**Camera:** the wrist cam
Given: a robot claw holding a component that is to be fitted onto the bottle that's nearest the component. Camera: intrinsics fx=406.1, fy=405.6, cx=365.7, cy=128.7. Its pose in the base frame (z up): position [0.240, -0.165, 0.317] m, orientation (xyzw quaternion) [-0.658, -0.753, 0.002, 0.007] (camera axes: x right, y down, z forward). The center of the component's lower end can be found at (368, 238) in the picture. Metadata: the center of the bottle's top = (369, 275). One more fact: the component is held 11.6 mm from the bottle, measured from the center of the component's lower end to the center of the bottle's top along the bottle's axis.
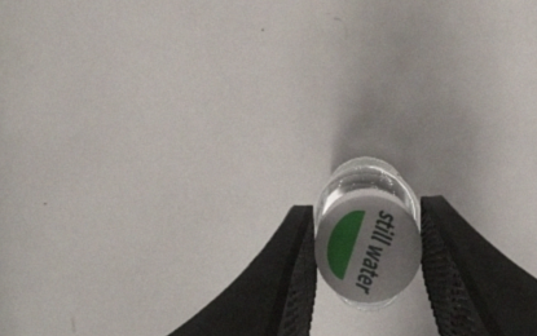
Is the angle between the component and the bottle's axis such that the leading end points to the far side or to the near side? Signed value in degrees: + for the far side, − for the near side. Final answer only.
-1

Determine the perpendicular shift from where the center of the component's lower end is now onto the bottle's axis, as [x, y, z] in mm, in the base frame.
[15.2, 2.6, 0.0]

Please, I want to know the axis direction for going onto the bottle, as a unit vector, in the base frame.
[0.00, 0.00, -1.00]

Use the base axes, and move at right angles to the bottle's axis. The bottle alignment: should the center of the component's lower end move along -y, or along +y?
+y
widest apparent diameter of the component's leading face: 101 px
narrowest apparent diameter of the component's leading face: 100 px
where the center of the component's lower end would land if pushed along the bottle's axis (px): (367, 229)
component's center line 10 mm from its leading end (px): (368, 248)

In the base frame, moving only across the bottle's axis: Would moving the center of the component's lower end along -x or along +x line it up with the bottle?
+x
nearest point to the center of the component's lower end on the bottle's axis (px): (369, 288)

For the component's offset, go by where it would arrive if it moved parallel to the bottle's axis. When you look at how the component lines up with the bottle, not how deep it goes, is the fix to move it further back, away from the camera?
Yes

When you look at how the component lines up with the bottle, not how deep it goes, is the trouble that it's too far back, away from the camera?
No
